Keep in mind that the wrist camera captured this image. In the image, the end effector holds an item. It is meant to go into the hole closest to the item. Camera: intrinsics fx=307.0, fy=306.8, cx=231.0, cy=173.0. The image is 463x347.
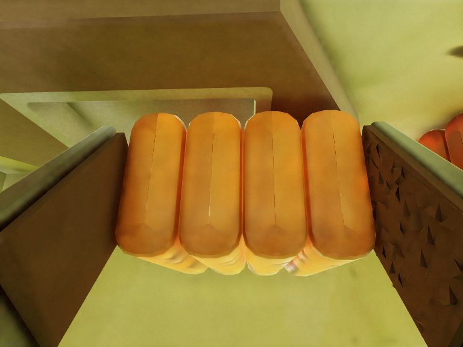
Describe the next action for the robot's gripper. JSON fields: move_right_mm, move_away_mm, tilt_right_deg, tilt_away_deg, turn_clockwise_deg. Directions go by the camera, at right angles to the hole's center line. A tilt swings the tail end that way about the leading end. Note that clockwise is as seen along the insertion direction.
{"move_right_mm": -30.1, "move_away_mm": 8.4, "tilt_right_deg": 1, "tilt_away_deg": 3, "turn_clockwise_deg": 1}
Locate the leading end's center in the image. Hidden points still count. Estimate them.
[245, 159]
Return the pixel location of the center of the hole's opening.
[168, 150]
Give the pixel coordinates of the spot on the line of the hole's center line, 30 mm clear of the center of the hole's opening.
[162, 225]
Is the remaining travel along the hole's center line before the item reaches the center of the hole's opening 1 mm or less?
No
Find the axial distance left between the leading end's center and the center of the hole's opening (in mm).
5.8
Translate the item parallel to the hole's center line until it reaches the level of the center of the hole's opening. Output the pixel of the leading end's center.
[245, 145]
